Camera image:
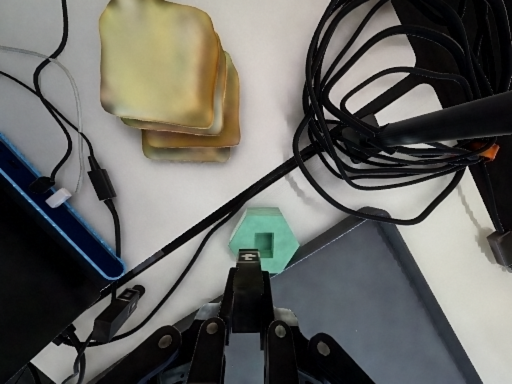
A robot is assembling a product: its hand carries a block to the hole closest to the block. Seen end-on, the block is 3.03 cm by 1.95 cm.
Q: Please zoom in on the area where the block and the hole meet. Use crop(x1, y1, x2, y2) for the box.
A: crop(150, 180, 340, 370)
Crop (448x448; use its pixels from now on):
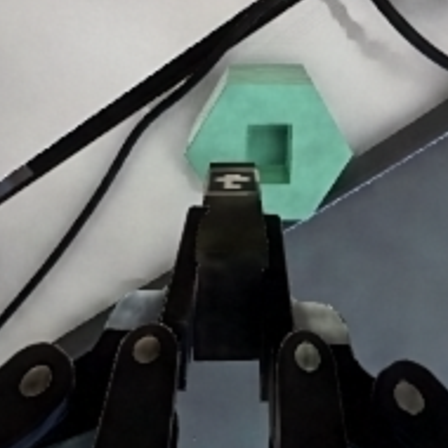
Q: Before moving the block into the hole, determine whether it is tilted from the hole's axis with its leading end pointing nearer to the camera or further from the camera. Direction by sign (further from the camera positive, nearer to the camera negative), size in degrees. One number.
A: +6
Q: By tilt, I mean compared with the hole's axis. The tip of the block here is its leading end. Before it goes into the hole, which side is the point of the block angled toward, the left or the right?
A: It's angled toward the left.
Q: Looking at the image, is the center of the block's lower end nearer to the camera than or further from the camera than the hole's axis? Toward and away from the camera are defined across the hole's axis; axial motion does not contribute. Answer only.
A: nearer
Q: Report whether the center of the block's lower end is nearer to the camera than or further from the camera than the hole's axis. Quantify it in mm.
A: nearer, 8.8 mm
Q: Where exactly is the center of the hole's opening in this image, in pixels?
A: (268, 154)
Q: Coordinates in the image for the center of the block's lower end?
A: (232, 184)
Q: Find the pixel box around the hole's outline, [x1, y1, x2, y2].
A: [245, 123, 292, 184]
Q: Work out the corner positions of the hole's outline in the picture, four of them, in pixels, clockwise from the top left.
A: (246, 123), (292, 124), (290, 184), (245, 184)
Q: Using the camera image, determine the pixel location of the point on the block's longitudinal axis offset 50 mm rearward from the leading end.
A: (231, 262)
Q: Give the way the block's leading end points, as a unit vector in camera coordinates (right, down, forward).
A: [-0.04, -0.06, 1.00]
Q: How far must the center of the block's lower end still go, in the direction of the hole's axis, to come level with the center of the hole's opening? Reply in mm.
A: Hard to tell at this size: about 21 to 43 mm. A closer look would settle it.
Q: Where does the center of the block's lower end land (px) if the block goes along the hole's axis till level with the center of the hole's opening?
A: (234, 141)
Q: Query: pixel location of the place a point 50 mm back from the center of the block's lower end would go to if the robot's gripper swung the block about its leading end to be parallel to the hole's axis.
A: (227, 279)
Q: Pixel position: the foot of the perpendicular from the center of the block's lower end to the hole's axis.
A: (274, 200)
